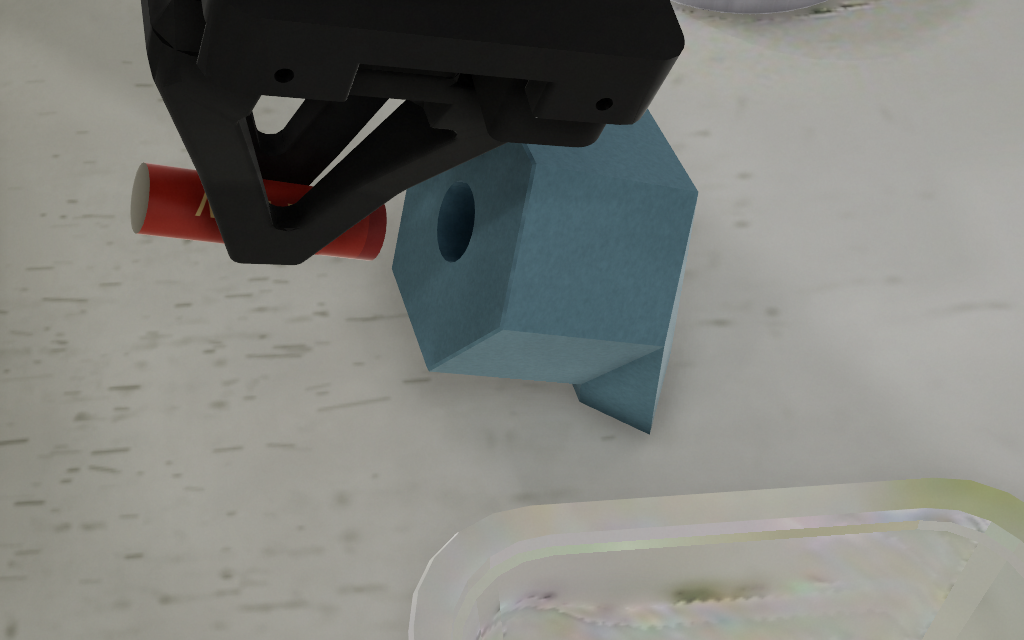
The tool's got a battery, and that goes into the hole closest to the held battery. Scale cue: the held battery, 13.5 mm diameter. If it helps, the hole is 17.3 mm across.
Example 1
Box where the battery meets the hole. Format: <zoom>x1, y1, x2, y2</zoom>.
<zoom>80, 50, 520, 490</zoom>
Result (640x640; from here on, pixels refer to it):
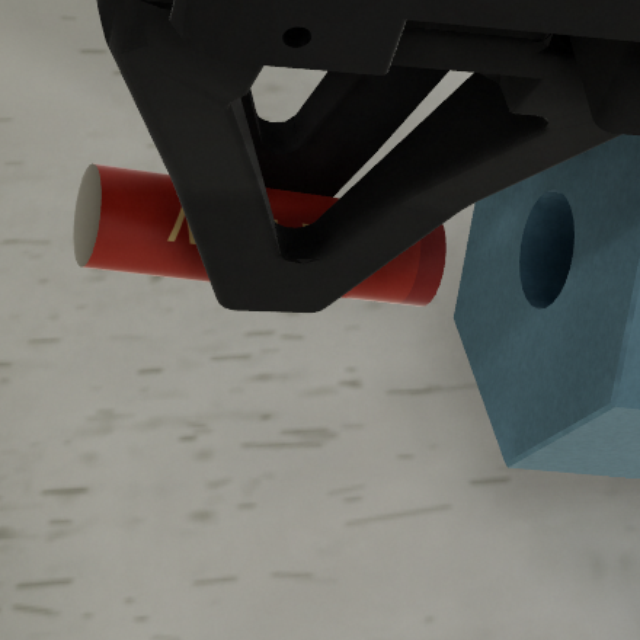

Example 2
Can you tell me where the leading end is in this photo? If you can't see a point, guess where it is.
[434, 260]

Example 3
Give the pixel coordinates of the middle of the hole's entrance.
[546, 249]

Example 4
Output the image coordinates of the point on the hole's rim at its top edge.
[554, 189]

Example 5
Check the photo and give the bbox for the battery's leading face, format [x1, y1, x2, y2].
[414, 212, 454, 307]

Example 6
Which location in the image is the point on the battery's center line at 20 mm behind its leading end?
[300, 242]

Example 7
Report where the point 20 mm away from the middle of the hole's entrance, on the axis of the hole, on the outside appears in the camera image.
[419, 231]

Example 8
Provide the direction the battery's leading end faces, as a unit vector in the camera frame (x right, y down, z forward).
[0.87, 0.09, 0.49]

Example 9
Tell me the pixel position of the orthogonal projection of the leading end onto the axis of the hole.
[443, 234]

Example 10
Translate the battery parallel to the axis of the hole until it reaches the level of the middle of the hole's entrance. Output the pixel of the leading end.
[536, 274]

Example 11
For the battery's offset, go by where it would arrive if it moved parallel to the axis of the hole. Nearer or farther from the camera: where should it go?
nearer

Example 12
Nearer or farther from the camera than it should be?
farther

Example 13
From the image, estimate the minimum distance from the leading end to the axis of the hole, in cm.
0.43
